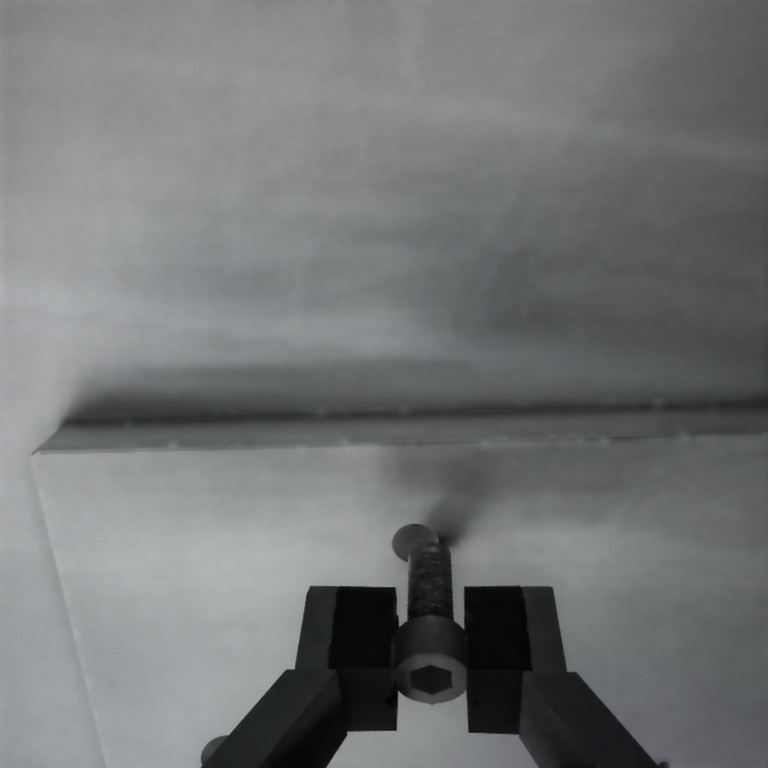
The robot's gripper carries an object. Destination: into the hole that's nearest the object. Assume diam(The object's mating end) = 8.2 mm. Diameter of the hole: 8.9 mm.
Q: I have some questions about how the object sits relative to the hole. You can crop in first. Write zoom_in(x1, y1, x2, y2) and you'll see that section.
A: zoom_in(330, 450, 580, 700)
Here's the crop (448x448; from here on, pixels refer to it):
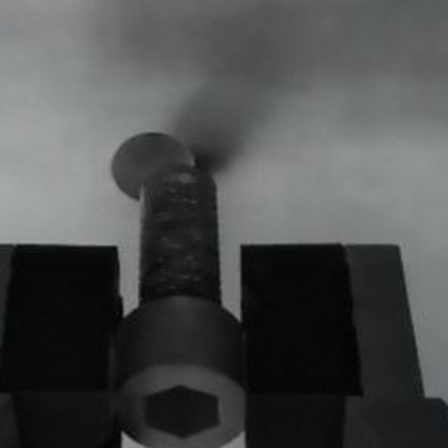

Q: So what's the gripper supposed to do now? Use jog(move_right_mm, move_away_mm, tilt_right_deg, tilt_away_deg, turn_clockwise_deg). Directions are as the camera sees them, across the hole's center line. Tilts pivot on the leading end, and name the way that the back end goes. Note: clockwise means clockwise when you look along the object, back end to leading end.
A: jog(-2.8, 0.1, -1, -10, 0)
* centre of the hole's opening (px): (153, 168)
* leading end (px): (178, 188)
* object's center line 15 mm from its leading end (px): (180, 297)
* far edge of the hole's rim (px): (152, 203)
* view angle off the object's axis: 44°
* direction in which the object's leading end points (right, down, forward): [0.04, -0.52, 0.85]
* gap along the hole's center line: 3.9 mm
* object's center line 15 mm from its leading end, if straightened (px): (177, 276)
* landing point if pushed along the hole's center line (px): (178, 168)
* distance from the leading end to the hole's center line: 2.8 mm
